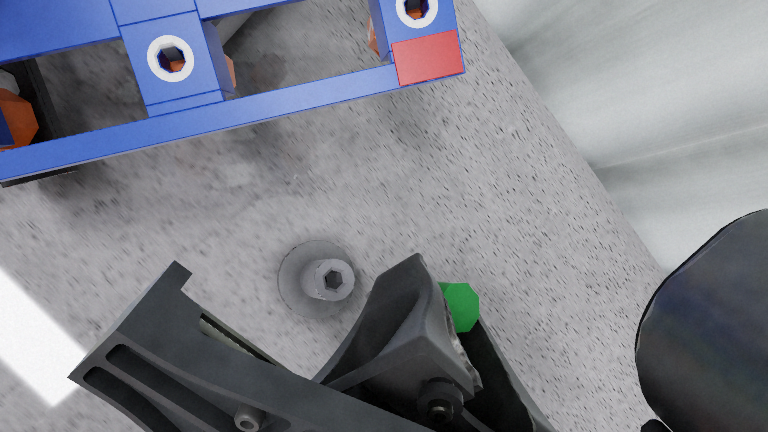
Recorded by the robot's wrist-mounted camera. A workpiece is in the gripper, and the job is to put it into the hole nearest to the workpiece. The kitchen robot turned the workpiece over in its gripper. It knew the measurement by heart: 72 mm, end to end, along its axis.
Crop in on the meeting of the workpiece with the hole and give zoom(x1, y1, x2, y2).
zoom(300, 250, 400, 350)
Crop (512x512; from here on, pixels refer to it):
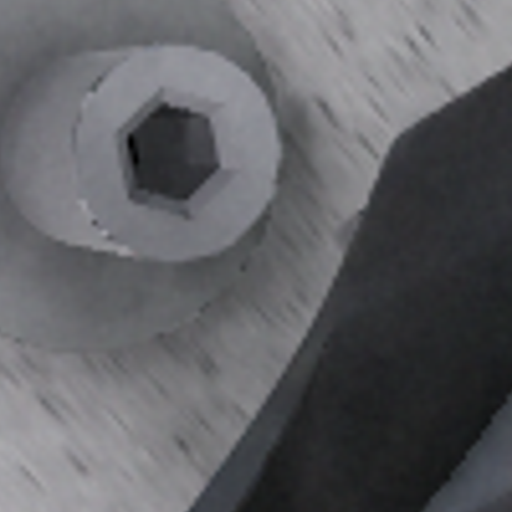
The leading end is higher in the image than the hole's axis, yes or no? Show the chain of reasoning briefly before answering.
Leading end at (349, 237), hole at (177, 153)
Gap along the axis ≈ 25.8 mm
Pushed straight in, it lands at (260, 225)
Its miss has a component of 64.7 px toward the bottom of the picture
Scale that way ≈ 9.97 px/mm
Offset = 64.7 / 9.97 = 6.5 mm
Final answer: no
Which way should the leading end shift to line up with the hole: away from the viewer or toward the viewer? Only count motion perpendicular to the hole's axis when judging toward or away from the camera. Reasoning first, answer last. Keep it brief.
Leading end at (349, 237), hole at (177, 153)
Gap along the axis ≈ 25.8 mm
Pushed straight in, it lands at (260, 225)
Its miss has a component of 89.8 px away from the viewer
Scale that way ≈ 9.41 px/mm
Offset = 89.8 / 9.41 = 9.5 mm
Final answer: toward
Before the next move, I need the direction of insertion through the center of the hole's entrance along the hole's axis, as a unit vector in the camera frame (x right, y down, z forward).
[-0.38, 0.12, 0.92]
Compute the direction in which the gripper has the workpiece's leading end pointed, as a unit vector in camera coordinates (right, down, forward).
[-0.45, 0.11, 0.89]
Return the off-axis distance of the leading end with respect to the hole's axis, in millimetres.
11.5 mm
